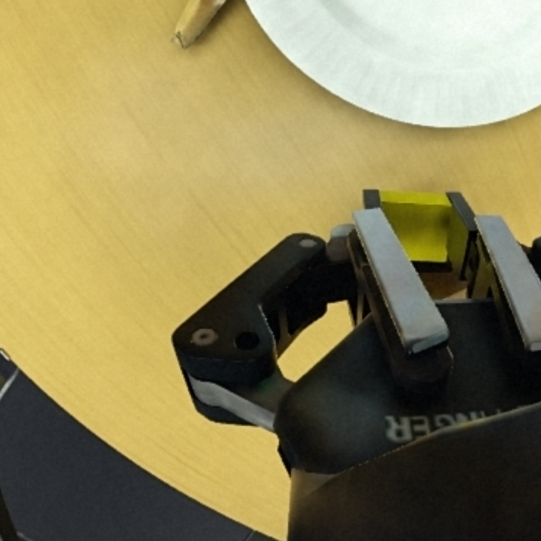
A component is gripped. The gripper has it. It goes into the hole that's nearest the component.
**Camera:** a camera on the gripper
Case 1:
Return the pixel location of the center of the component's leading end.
x=409, y=253

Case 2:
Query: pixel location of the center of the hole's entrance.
x=422, y=264

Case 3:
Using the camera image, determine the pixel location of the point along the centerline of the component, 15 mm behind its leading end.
x=412, y=223

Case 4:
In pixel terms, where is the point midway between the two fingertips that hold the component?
x=409, y=211

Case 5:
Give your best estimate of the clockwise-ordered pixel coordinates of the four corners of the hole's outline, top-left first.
x=384, y=256, x=454, y=255, x=461, y=271, x=387, y=273

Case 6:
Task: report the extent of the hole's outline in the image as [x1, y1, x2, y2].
[384, 255, 461, 273]

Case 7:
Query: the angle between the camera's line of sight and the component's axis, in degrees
59

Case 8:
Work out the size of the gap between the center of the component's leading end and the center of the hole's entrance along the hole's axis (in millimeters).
5

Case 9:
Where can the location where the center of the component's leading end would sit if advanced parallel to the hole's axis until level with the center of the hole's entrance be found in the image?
x=407, y=263

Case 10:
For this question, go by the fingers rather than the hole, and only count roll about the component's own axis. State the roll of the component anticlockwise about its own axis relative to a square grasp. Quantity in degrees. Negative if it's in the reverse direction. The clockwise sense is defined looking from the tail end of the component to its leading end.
-6

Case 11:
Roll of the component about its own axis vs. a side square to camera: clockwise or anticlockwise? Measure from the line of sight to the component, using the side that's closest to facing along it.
Anticlockwise
